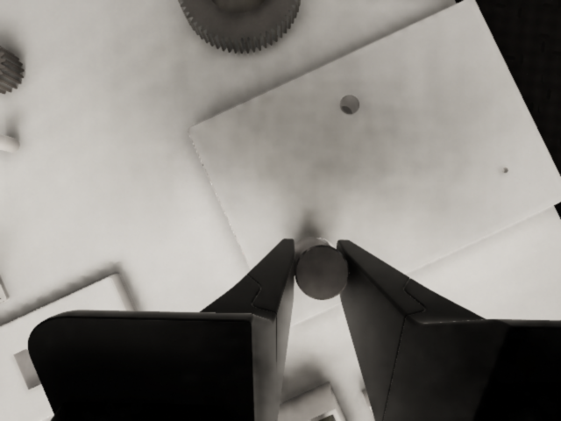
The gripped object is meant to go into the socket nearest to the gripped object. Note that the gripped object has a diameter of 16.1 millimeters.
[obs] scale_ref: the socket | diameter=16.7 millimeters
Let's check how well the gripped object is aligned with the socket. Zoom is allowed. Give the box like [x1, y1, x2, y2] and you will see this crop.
[250, 180, 350, 280]
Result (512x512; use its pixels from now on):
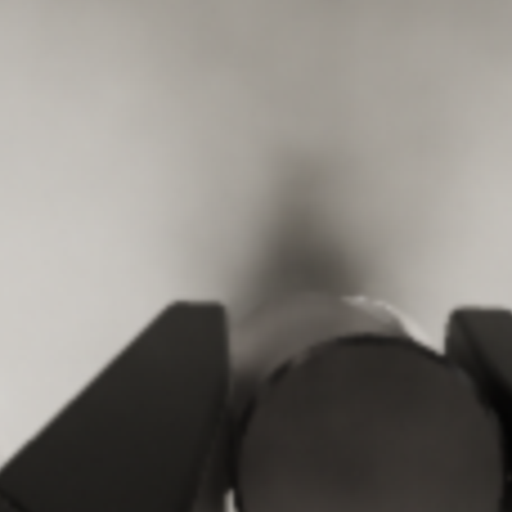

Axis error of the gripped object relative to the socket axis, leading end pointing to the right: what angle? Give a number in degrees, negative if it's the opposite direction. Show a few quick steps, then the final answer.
Leading end at (306, 381)
30 mm back along its center line: (338, 428)
If it were straight, that would be at (344, 435)
The difference has a component of 6.1 px to the left
At about 14.33 px/mm, that's 6.1 / 14.33 = 0.4 mm
Its rear end leans asin(0.4 / 30) = 1° that way, so its leading end points to the right
Answer: +1

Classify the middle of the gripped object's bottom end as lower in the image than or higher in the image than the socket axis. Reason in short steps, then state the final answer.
Leading end at (306, 381), socket at (350, 390)
Gap along the axis ≈ 2.6 mm
Pushed straight in, it lands at (304, 377)
Its miss has a component of 12.9 px toward the top of the picture
Scale that way ≈ 10.99 px/mm
Offset = 12.9 / 10.99 = 1.2 mm
Answer: Higher

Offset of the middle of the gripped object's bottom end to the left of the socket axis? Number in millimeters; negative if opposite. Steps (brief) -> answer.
Leading end at (306, 381), socket at (350, 390)
Gap along the axis ≈ 2.6 mm
Pushed straight in, it lands at (304, 377)
Its miss has a component of 46.0 px to the left
Scale that way ≈ 10.97 px/mm
Offset = 46.0 / 10.97 = 4.2 mm
Answer: +4.2
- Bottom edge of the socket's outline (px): (350, 484)
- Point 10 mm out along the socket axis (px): (364, 406)
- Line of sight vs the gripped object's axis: 7°
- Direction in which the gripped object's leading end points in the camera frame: [0.02, 0.04, 1.00]
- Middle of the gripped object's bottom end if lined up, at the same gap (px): (353, 394)
